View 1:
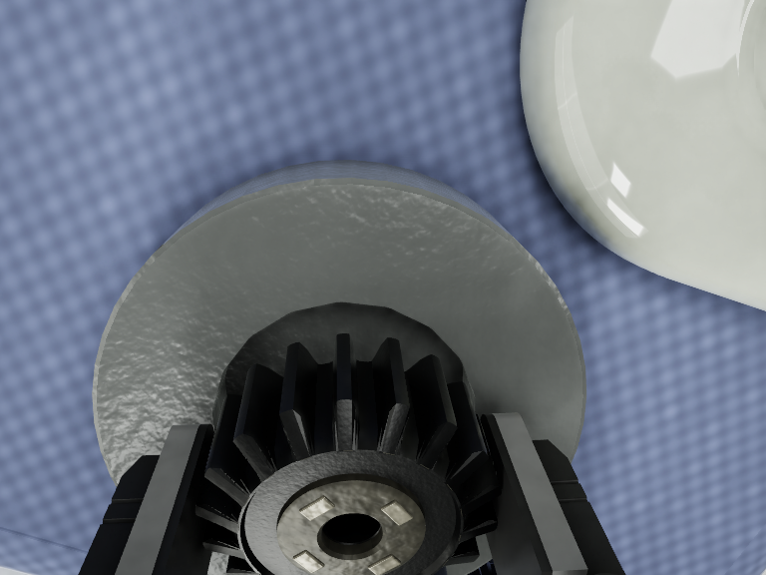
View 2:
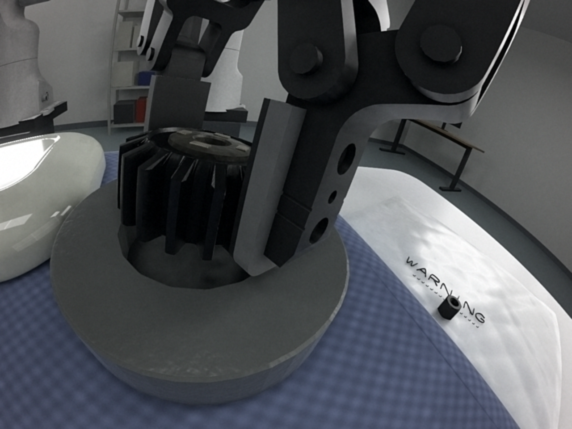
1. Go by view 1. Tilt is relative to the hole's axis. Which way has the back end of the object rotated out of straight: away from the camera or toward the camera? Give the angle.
Away from the camera, 9°
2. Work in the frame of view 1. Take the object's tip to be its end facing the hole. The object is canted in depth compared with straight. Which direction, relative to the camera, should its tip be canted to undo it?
Away from the camera
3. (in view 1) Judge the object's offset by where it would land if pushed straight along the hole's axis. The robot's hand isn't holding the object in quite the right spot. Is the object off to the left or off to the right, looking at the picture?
It's off to the right.
